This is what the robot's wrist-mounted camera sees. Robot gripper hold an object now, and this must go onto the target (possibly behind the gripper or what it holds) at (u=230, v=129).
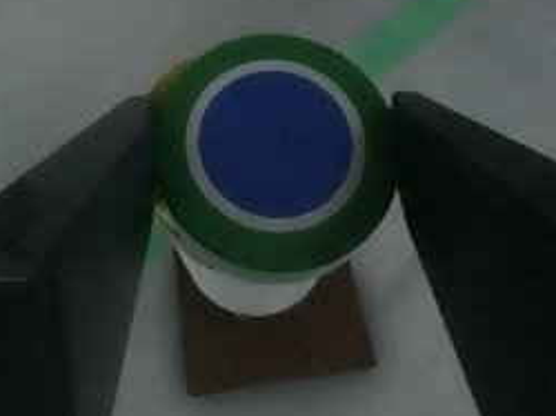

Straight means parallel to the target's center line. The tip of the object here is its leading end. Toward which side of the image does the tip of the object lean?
Left

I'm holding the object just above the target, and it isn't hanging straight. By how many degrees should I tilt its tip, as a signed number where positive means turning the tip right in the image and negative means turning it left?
5.3°

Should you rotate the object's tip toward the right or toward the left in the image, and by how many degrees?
Toward the right, 5.3°

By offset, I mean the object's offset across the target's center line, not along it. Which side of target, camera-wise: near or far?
Near.

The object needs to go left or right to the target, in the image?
Left

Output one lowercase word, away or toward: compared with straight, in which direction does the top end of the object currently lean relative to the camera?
toward

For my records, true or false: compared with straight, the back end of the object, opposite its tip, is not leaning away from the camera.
True

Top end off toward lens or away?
toward
